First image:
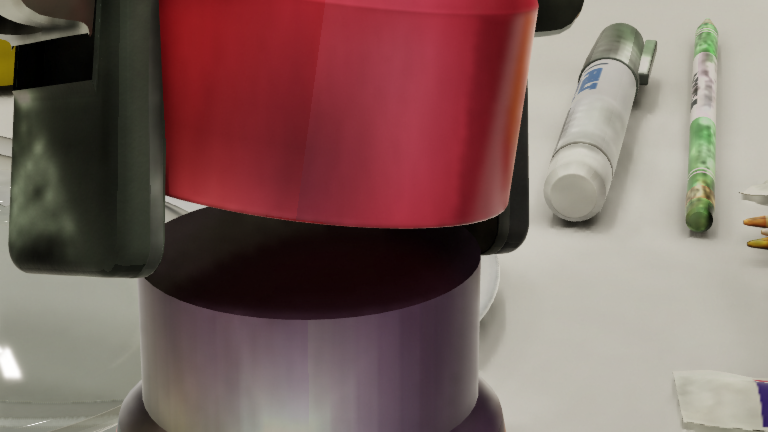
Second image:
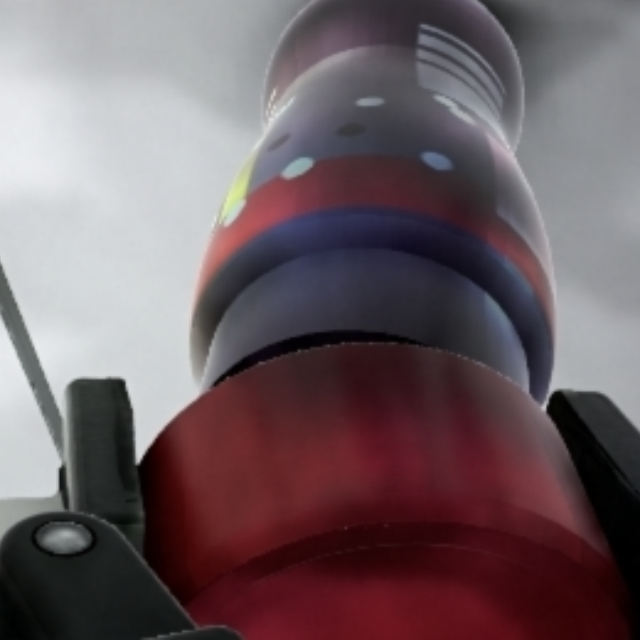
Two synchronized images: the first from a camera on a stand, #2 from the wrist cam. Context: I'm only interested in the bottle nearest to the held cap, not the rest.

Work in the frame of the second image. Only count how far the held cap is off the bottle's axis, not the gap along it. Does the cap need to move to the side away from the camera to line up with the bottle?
Yes
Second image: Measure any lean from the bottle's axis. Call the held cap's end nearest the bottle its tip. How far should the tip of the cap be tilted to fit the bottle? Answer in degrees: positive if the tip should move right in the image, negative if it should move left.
+11°
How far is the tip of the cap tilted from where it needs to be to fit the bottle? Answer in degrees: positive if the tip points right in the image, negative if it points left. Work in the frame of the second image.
-11°
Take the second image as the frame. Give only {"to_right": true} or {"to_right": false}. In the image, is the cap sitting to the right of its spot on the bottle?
{"to_right": false}
